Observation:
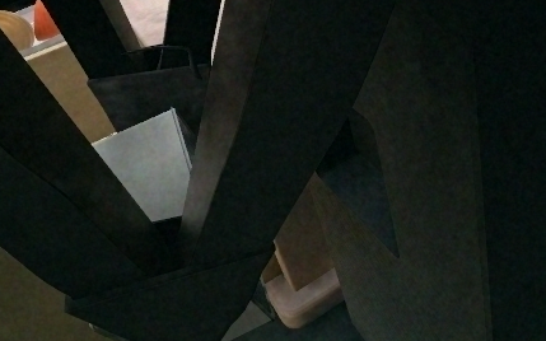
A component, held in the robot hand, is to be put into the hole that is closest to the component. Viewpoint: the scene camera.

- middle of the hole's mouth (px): [337, 153]
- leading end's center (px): [226, 215]
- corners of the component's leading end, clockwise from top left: [171, 100], [229, 183], [278, 324], [221, 268]
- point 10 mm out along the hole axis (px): [299, 175]
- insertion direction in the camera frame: [0.84, -0.43, 0.32]
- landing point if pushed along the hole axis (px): [337, 153]
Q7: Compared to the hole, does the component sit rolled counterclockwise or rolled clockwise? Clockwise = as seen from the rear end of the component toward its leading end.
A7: clockwise
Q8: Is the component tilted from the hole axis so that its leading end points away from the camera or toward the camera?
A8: toward
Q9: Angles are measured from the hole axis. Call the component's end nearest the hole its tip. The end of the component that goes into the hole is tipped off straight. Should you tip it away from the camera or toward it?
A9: away
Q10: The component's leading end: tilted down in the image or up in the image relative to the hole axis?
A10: down
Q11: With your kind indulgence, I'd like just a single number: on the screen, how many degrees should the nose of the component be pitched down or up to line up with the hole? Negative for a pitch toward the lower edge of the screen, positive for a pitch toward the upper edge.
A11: +4°
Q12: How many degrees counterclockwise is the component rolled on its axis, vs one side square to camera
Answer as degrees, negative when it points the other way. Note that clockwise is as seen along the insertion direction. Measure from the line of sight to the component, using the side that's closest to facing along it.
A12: 30
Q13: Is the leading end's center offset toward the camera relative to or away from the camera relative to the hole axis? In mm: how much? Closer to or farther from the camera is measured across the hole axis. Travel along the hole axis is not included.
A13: 0 mm
